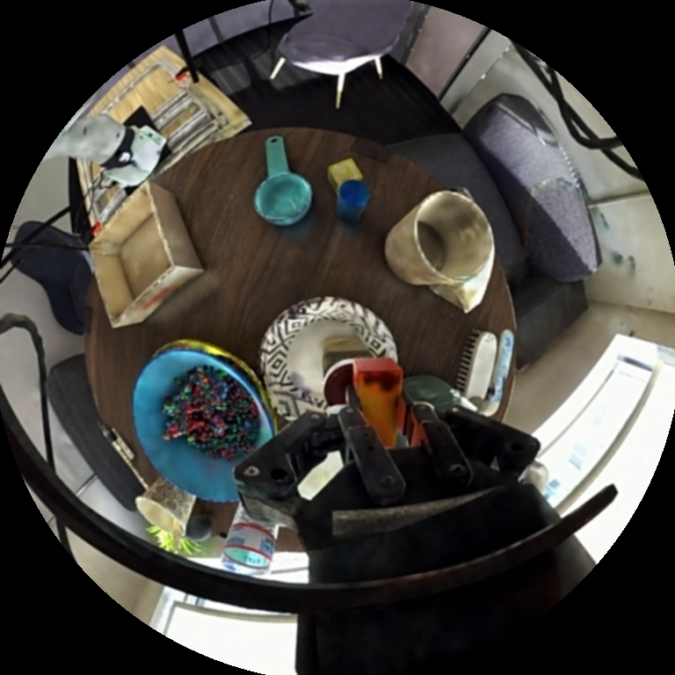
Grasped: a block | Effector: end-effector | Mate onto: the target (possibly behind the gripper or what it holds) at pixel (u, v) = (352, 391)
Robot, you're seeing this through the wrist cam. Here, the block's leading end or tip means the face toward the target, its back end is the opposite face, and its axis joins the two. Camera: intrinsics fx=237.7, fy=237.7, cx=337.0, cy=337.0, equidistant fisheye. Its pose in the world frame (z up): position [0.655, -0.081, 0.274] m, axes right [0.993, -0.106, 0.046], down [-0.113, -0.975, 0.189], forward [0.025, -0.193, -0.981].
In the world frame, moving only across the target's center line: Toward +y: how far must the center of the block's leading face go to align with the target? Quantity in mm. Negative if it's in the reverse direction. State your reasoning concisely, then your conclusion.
Move to the right ≈ -12.2 mm, along [0.97, 0.23, 0.00]
Move away from the viewer ≈ -7.6 mm, along [0.23, -0.97, 0.00]
y: -12.2 × 0.23 + -7.6 × -0.97 = 4.6 mm
Answer: 4.6
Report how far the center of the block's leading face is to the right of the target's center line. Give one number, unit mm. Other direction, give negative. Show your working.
Leading end at [371, 395], target at [352, 391]
Gap along the axis ≈ 1.3 mm
Pushed straight on, it lands at [371, 394]
Its miss has a component of 16.2 px to the right
Scale that way ≈ 1.33 px/mm
Offset = 16.2 / 1.33 = 12.2 mm
Answer: 12.2
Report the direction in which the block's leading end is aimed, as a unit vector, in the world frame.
[0.02, 0.00, -1.00]
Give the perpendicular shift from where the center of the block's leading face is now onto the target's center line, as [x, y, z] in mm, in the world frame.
[-13.6, 4.6, 0.0]
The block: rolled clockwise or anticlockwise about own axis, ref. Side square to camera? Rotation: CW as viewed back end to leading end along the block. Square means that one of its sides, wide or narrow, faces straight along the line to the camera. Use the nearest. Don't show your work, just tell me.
clockwise
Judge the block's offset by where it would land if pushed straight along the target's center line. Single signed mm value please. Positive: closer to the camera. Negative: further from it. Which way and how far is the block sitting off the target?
-7.6
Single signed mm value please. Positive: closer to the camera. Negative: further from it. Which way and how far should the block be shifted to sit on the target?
7.6
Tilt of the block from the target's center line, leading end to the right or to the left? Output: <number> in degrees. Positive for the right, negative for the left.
1
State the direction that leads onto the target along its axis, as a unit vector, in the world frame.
[0.00, 0.00, -1.00]
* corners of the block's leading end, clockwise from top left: [353, 358], [392, 357], [386, 426], [352, 428]
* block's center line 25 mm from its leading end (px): [377, 410]
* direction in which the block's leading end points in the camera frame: [-0.02, -0.20, 0.98]
